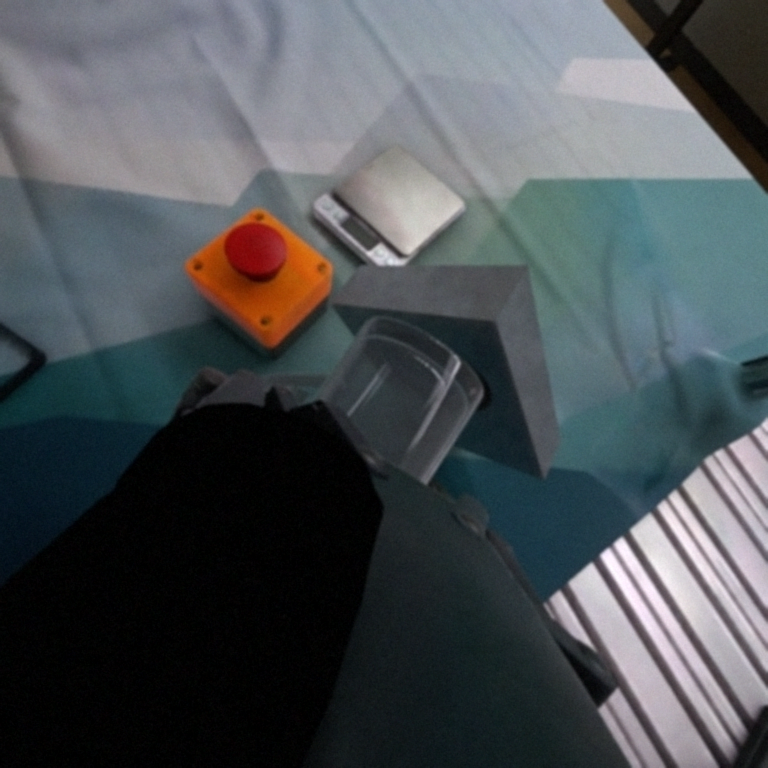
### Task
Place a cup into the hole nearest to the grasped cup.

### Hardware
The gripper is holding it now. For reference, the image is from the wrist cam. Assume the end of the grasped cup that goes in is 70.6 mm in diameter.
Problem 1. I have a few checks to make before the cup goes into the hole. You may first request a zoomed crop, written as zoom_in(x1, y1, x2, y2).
zoom_in(230, 210, 570, 550)
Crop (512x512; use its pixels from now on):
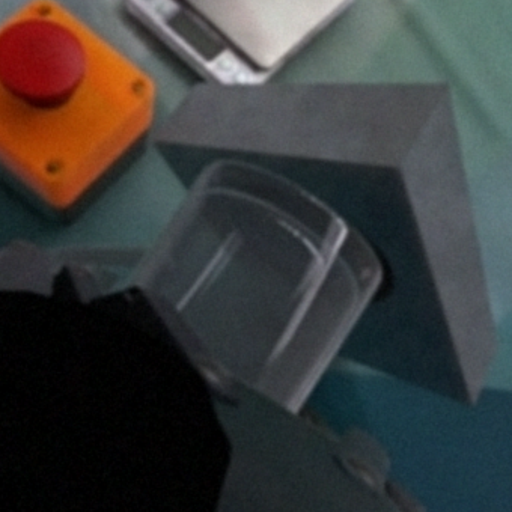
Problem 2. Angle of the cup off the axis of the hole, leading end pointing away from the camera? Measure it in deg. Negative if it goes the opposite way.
-7
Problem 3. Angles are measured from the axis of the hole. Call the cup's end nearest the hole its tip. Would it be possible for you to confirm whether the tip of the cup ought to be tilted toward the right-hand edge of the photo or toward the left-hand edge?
It ought to be tilted toward the left-hand edge.
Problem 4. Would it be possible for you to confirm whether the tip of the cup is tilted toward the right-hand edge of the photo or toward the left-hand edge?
It is tilted toward the right-hand edge.
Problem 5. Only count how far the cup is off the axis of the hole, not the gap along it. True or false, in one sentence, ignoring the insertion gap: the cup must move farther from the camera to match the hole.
True, it must move farther from the camera.
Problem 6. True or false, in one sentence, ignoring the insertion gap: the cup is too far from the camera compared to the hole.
False, it is not too far from the camera.
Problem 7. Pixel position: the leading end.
(290, 227)
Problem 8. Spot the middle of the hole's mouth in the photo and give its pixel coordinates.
(305, 248)
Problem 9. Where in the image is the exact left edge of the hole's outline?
(227, 200)
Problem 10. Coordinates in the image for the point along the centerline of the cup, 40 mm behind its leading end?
(225, 323)
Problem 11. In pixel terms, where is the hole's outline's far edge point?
(286, 276)
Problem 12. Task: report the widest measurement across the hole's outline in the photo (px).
189 px
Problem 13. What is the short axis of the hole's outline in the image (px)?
81 px
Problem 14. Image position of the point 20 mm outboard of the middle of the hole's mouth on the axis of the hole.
(280, 290)
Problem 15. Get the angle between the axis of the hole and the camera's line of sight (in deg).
65°
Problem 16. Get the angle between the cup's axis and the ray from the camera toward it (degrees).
71°
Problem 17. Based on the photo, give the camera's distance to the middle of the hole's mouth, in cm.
21.0 cm
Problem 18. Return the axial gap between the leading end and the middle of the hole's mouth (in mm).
6.6 mm
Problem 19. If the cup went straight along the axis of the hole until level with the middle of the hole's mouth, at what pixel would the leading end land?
(299, 213)
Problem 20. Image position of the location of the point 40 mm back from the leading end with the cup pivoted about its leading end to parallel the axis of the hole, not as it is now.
(229, 322)
